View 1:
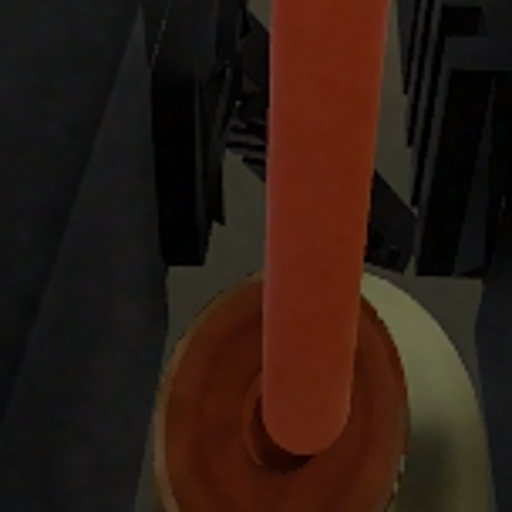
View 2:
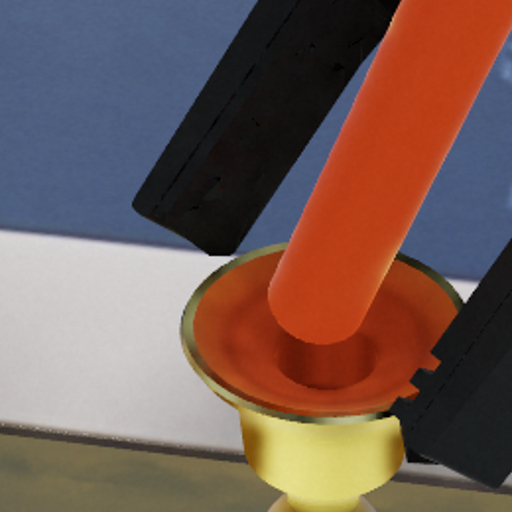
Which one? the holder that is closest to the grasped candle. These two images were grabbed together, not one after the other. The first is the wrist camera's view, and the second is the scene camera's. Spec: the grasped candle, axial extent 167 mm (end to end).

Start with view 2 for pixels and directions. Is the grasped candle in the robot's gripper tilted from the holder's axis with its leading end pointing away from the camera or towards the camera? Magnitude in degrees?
Away, 14°

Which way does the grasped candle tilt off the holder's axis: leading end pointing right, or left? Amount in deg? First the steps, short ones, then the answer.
Leading end at x=312, y=308
30 mm back along its center line: x=392, y=144
If it were straight, that would be at x=316, y=93
The difference has a component of 76.7 px right
At about 9.17 px/mm, that's 76.7 / 9.17 = 8.4 mm
Its rear end leans asin(8.4 / 30) = 16° that way, so its leading end points left
Answer: Left, 16°

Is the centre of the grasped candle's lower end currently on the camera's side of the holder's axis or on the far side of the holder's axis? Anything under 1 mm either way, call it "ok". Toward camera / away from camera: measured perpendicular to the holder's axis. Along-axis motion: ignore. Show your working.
Leading end at x=312, y=308, holder at x=326, y=324
Gap along the axis ≈ 5.0 mm
Pushed straight in, it lands at x=312, y=342
Its miss has a component of 18.2 px towards the camera
Scale that way ≈ 5.21 px/mm
Offset = 18.2 / 5.21 = 3.5 mm
Answer: Camera's side
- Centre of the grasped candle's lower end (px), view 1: x=305, y=406
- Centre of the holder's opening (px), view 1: x=280, y=410
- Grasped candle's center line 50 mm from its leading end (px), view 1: x=322, y=133
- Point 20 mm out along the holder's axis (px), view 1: x=261, y=386
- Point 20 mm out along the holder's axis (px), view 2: x=329, y=187
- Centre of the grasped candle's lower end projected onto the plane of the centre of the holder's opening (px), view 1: x=308, y=411

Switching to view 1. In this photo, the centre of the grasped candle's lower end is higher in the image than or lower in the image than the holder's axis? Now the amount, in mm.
Lower, 0.2 mm
